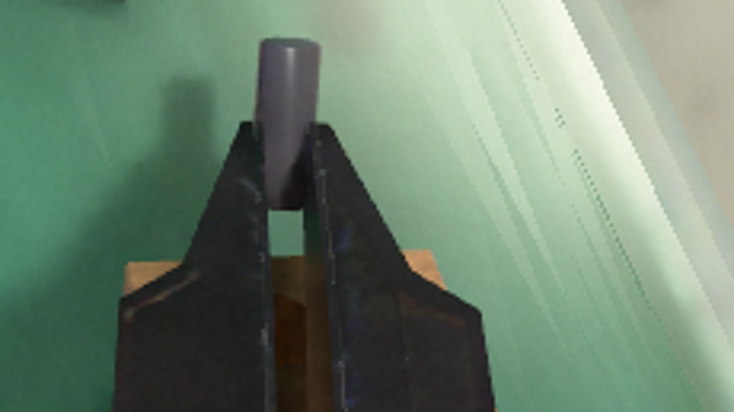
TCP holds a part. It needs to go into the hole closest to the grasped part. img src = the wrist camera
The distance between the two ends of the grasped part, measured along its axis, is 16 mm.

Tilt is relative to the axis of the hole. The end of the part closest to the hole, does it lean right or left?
It leans right.
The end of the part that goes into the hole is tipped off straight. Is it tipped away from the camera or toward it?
toward
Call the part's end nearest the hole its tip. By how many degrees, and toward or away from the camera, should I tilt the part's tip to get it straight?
18 degrees, away from the camera.
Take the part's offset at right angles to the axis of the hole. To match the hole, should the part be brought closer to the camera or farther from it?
Closer
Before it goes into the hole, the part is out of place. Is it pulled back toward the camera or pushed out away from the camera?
Pushed out
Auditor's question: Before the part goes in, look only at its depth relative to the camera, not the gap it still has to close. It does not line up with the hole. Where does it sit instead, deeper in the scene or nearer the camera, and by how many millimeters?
Deeper in the scene, 8 mm
